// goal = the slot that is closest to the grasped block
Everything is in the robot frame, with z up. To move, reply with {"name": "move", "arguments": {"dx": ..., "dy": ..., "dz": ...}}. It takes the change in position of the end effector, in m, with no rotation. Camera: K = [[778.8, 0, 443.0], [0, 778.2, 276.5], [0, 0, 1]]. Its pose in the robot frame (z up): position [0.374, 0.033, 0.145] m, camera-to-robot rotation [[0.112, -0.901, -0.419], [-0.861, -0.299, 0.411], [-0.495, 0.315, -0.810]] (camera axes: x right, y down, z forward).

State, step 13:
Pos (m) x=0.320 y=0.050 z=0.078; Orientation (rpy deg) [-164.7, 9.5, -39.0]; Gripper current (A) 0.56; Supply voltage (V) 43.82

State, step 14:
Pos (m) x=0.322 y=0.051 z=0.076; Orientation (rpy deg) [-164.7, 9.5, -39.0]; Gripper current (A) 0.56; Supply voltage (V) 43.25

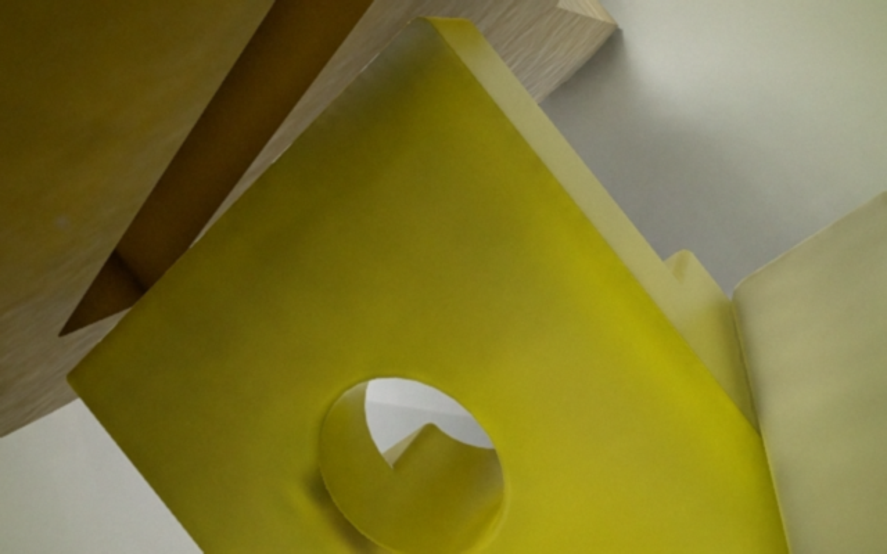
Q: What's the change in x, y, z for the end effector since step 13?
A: x=0.002 y=0.001 z=-0.002
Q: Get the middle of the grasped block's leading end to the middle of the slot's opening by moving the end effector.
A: {"name": "move", "arguments": {"dx": 0.002, "dy": 0.006, "dz": -0.002}}
